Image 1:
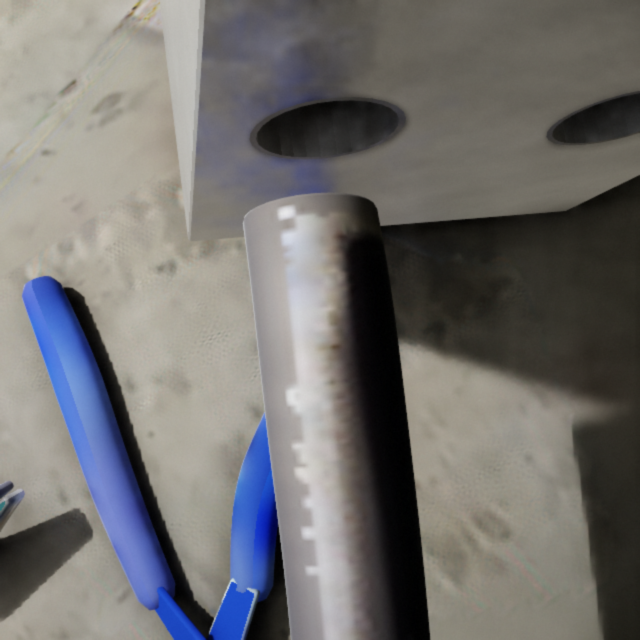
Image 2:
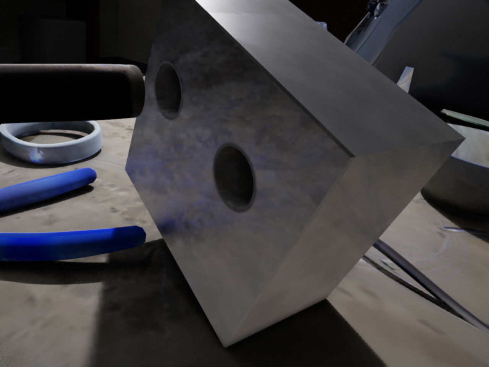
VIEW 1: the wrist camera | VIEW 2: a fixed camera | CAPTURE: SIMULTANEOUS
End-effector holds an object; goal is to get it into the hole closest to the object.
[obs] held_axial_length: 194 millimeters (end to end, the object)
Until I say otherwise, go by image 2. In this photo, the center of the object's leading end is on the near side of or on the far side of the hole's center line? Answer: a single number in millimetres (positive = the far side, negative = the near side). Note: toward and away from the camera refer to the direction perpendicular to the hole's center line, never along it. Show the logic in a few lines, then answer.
Image 2: leading end at (136, 91), hole at (167, 90)
Image 1: leading end at (309, 210), hole at (327, 132)
Let g be the gap along the axis, d the offset away from image 2's camera, and s the offset downward in image 2
s ≈ 0.2 mm
In image 2 it looks 10.8 mm out along the axis: 0.88 g + 0.47 d = 10.8
In image 1 it looks -4.0 mm across the axis (right is positive): -0.96 d + 0.29 s = -4.0
Solving: g = 10.0 mm, d = 4.2 mm
Answer: 4.2

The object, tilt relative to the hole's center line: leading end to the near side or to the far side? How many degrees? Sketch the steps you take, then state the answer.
If it were straight, the object would be seen about 66° from end-on
It's seen about 67° from end-on
Its back end leans 67 - 66 = 1° to the far side, so its leading end points to the near side
Answer: 1 degree to the near side
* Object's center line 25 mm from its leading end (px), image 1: (332, 393)
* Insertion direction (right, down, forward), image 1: [-0.14, -0.99, 0.10]
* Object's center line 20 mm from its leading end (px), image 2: (76, 92)
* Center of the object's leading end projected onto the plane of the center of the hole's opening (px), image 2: (161, 91)
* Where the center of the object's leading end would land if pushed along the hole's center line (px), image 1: (299, 140)

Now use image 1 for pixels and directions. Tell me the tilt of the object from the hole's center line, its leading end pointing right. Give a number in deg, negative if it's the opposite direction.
1

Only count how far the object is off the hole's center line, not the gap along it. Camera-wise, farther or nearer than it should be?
Farther

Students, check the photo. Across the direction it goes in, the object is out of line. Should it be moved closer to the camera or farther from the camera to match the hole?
Closer
